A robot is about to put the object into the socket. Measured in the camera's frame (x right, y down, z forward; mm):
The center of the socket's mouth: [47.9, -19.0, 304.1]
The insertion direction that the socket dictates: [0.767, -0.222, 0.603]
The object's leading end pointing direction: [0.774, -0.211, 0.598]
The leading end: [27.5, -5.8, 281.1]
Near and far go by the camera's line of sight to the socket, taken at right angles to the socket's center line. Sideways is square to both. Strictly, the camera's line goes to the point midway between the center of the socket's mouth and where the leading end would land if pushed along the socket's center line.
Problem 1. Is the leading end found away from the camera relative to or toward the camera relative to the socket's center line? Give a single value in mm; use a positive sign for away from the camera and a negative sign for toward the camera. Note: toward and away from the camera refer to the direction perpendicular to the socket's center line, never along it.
-4.3
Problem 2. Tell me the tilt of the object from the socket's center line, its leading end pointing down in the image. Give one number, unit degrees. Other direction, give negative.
1
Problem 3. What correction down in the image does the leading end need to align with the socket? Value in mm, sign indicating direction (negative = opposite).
-7.0
